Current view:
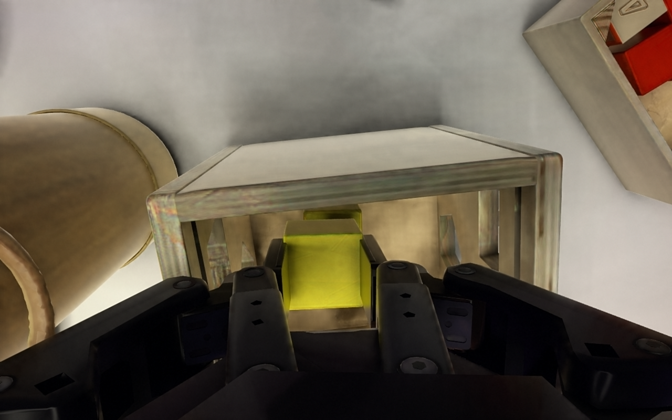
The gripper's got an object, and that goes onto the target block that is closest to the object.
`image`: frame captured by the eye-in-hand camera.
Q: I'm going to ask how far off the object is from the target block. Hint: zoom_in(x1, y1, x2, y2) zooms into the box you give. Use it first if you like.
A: zoom_in(250, 160, 390, 300)
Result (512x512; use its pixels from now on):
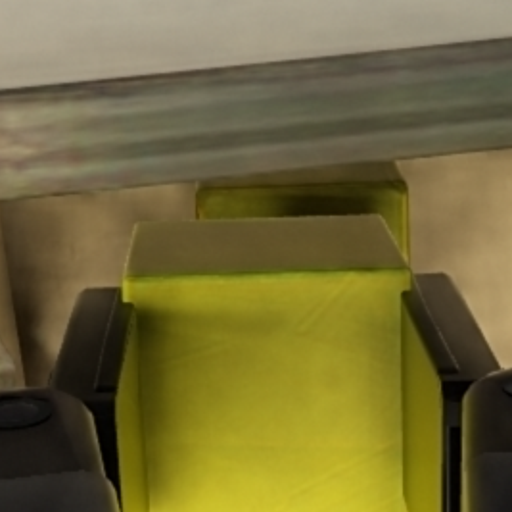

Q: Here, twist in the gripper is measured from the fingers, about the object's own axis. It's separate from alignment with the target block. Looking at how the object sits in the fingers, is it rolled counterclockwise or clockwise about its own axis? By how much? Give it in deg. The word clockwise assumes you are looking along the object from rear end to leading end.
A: 0 deg

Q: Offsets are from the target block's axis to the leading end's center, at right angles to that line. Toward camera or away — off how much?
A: 4.2 mm toward the camera.

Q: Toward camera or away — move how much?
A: 4.2 mm away from the camera.

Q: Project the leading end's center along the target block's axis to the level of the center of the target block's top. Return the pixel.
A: x=257, y=263

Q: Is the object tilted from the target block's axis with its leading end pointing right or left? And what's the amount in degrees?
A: 1 deg left

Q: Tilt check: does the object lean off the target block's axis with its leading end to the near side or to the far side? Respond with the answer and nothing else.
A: far side

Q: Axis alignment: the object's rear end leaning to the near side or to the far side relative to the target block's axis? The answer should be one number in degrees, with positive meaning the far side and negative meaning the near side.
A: -4

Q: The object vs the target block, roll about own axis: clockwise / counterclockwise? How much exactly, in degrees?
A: 1 deg clockwise

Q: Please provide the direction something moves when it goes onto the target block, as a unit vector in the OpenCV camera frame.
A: [-0.05, -0.26, 0.96]

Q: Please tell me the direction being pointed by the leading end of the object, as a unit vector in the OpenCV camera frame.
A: [-0.07, -0.18, 0.98]

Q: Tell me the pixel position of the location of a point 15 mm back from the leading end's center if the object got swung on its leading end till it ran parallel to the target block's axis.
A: x=264, y=383

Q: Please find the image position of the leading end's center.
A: x=261, y=335

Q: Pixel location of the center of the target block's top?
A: x=305, y=288

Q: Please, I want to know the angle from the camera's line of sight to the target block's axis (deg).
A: 19

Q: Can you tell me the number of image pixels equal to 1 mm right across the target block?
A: 7.3

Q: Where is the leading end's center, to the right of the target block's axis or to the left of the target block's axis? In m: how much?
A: 0.0062 m left

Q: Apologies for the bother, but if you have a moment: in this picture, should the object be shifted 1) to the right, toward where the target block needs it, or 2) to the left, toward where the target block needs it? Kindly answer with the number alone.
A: 1
